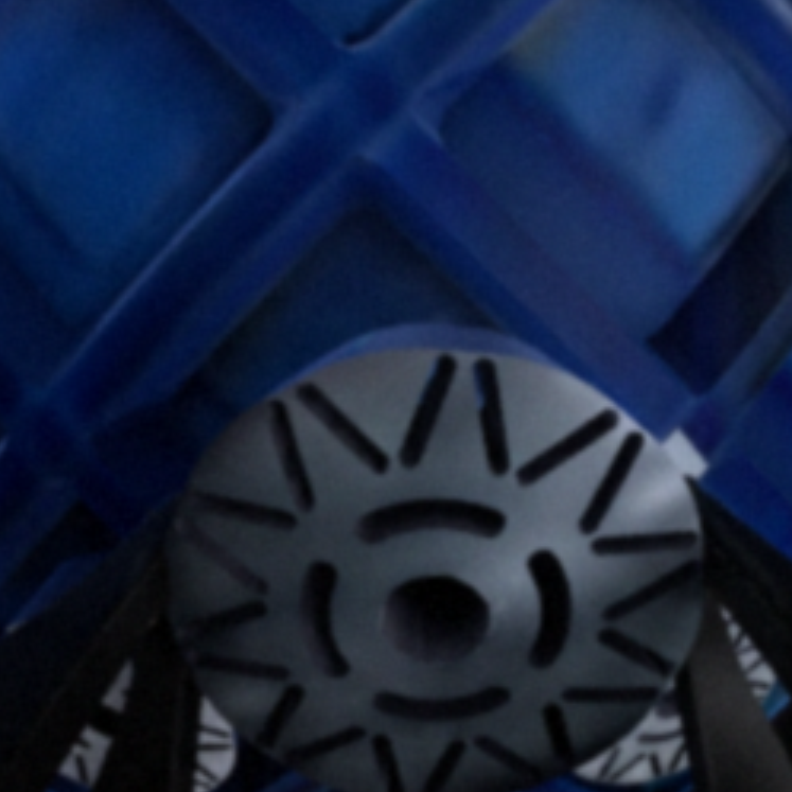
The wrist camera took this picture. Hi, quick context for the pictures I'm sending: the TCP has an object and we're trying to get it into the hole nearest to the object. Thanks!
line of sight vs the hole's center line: 20.3°
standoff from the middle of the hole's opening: 3.14 cm
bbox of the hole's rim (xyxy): [79, 142, 663, 692]
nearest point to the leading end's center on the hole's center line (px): [382, 513]
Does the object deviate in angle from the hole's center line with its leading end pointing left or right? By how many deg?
right, 5.8°
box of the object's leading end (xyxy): [241, 324, 623, 670]
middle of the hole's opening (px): [376, 457]
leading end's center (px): [433, 515]
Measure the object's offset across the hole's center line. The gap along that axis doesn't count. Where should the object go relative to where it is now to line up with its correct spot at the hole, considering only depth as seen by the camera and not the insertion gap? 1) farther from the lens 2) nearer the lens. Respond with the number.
2
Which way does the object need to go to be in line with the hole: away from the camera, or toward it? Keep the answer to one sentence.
It needs to go toward the camera.
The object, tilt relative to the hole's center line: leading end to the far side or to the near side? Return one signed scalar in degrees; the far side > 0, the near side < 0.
5.1
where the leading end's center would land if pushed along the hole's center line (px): [417, 459]
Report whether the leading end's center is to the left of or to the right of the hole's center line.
right
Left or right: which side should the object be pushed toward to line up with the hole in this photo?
left
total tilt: 7.8°
